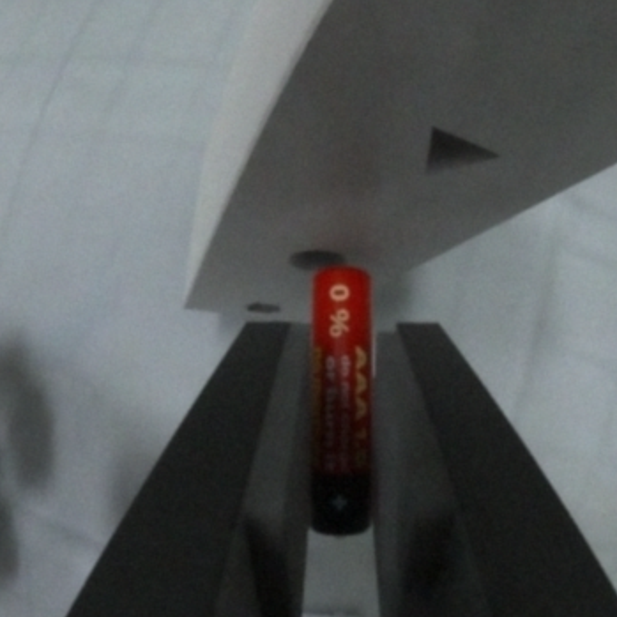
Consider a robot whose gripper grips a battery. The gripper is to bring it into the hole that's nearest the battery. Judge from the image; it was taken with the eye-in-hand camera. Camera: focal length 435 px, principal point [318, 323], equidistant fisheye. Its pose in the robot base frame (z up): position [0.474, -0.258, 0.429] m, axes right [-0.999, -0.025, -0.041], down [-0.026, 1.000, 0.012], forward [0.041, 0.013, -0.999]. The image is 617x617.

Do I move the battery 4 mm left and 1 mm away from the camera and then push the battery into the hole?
Yes. It's already straight, so go ahead.
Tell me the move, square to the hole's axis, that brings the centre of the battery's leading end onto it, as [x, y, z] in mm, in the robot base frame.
[4.2, 0.1, -0.5]
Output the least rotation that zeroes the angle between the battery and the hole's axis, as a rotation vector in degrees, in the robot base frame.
[-1, 0, -1]
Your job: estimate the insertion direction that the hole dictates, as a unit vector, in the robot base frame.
[0.00, -0.97, -0.23]
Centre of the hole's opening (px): [318, 261]
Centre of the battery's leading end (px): [342, 273]
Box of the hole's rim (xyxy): [288, 250, 349, 271]
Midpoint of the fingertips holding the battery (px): [341, 408]
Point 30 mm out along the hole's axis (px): [312, 435]
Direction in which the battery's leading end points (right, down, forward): [0.01, -0.97, 0.23]
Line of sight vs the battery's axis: 70°
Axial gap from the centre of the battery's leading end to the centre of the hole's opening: 2 mm
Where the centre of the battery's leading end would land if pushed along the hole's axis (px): [342, 261]
